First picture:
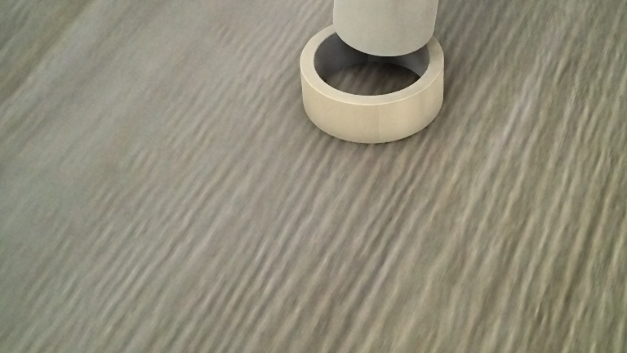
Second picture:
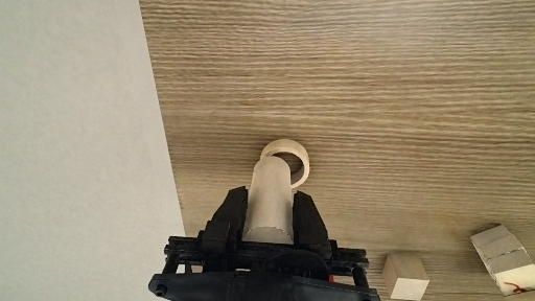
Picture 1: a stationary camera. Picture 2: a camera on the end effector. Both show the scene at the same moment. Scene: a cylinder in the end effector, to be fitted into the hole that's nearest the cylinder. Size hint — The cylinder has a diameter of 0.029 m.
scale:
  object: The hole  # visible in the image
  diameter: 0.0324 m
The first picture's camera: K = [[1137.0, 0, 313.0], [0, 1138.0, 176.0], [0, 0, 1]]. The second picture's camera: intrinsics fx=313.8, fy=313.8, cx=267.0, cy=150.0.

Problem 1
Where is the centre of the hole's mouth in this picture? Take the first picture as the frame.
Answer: [371, 57]
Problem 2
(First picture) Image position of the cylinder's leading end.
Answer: [383, 23]
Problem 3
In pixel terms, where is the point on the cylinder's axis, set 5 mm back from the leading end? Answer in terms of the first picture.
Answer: [385, 9]
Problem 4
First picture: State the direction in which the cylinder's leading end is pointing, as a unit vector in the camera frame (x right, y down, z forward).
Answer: [-0.04, 0.67, 0.74]
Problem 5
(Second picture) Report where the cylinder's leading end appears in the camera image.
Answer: [271, 172]
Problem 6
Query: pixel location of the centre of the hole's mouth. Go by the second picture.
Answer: [284, 169]
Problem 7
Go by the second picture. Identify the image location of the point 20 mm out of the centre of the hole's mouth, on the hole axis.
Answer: [283, 183]
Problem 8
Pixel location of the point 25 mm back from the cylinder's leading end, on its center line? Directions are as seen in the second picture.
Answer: [270, 188]
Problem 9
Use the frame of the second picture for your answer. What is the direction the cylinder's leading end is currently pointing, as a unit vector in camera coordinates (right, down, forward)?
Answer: [0.04, -0.38, 0.92]
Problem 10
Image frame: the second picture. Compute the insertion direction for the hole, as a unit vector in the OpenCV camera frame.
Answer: [0.06, -0.50, 0.87]
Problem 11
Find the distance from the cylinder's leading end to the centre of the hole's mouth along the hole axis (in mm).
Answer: 5.4
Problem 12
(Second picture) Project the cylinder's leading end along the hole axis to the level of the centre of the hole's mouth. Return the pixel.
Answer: [272, 168]
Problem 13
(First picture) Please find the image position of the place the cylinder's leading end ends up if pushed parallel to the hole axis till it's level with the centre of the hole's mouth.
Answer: [383, 38]
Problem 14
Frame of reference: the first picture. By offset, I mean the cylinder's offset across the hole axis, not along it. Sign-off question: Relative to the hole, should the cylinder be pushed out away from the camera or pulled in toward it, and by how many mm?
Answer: In toward the camera, 8.9 mm
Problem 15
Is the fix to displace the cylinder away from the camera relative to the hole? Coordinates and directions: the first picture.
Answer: No
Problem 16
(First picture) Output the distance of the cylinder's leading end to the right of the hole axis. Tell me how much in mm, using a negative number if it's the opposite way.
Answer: +3.7
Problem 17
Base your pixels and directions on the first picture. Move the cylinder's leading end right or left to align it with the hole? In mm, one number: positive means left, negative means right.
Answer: +3.7
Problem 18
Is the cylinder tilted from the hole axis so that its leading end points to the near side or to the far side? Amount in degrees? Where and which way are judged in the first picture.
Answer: 4 deg to the far side
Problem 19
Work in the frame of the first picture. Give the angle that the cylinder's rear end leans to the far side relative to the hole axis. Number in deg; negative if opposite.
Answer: -4
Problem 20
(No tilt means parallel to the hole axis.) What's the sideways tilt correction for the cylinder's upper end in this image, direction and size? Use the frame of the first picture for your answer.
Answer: Left, 6°
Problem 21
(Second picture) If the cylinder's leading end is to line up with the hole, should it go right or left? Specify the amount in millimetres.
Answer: 9.7 mm right
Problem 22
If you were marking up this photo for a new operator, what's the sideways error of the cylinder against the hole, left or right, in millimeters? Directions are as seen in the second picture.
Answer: Left, 9.7 mm
